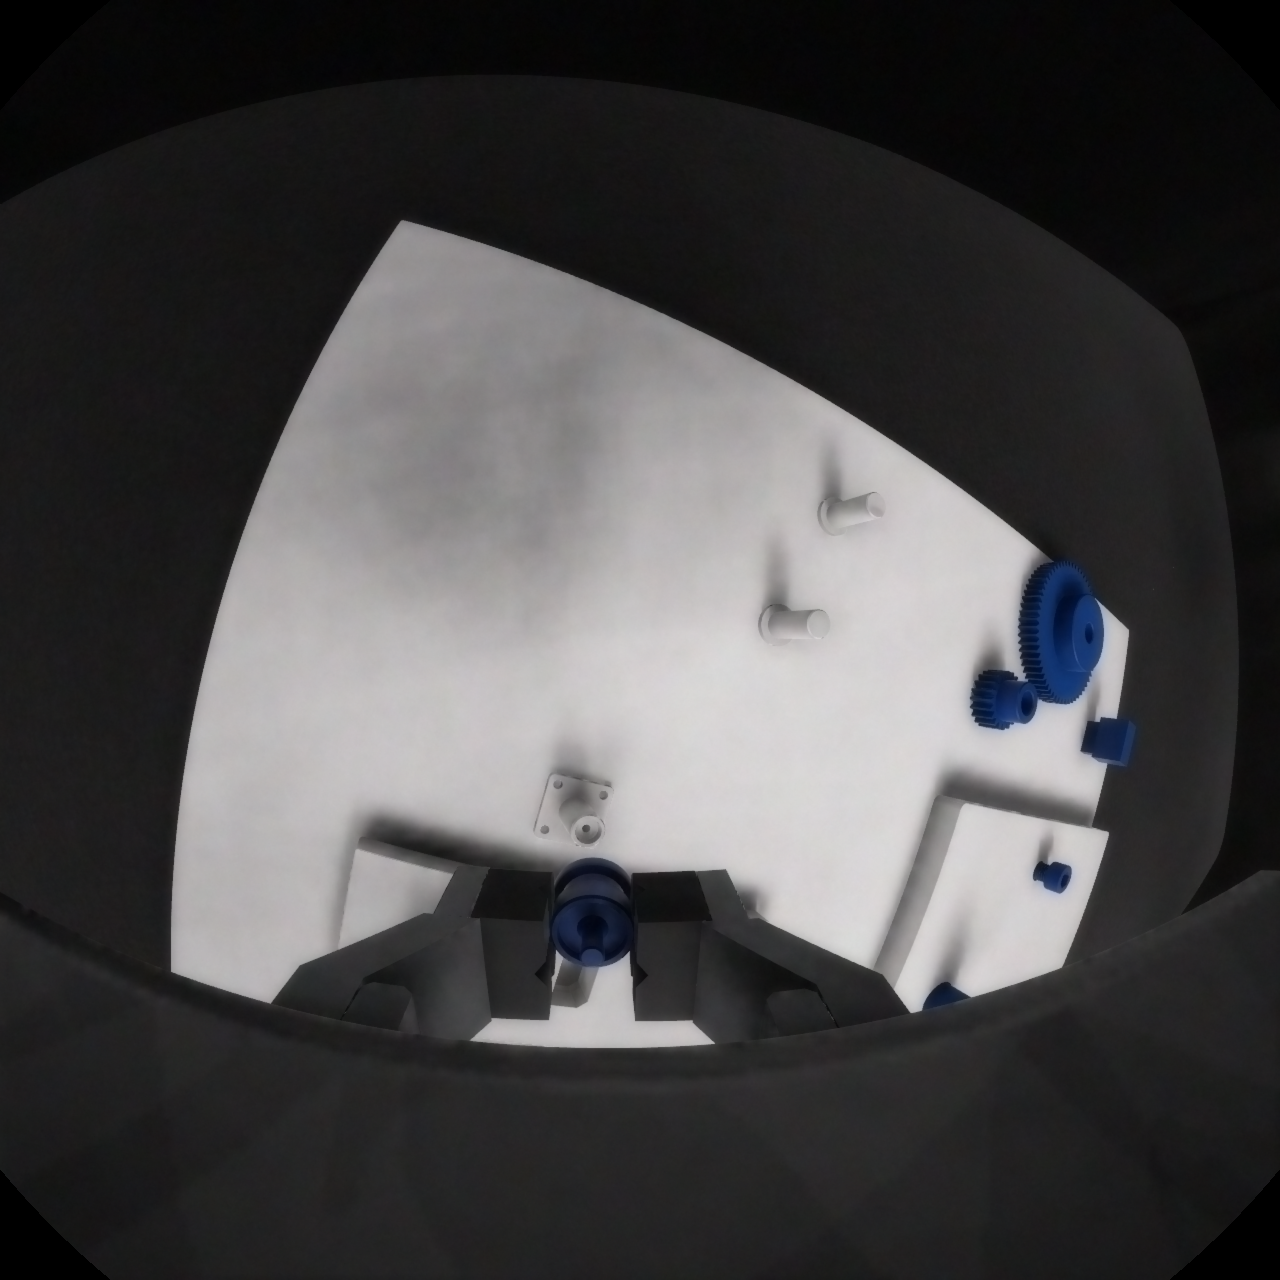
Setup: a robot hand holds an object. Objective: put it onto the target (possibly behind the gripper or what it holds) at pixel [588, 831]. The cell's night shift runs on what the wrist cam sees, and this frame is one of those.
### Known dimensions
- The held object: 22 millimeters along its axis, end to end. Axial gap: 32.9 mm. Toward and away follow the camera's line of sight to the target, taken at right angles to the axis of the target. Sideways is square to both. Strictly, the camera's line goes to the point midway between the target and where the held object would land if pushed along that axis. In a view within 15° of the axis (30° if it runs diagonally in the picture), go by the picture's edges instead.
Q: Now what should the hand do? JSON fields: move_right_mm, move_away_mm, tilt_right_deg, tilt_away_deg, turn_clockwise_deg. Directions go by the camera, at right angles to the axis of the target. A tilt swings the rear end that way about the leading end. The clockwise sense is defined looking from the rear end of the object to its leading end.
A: {"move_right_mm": 6.1, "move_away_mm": 3.8, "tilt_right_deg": 12, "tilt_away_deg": 9, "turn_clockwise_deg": 0}
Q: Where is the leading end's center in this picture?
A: [593, 893]
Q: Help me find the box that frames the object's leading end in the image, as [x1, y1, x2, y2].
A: [553, 856, 633, 927]
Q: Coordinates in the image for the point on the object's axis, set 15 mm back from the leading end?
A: [592, 933]
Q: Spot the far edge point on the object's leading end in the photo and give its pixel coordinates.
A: [613, 923]
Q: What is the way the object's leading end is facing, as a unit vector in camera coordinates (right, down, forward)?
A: [-0.07, 0.01, 1.00]
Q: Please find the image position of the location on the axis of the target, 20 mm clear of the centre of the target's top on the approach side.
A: [612, 863]
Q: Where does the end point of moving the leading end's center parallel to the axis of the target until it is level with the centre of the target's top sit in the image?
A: [557, 832]
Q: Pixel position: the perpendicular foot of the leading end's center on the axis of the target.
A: [633, 889]
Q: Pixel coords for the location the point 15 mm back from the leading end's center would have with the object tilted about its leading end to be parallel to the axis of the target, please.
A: [618, 932]
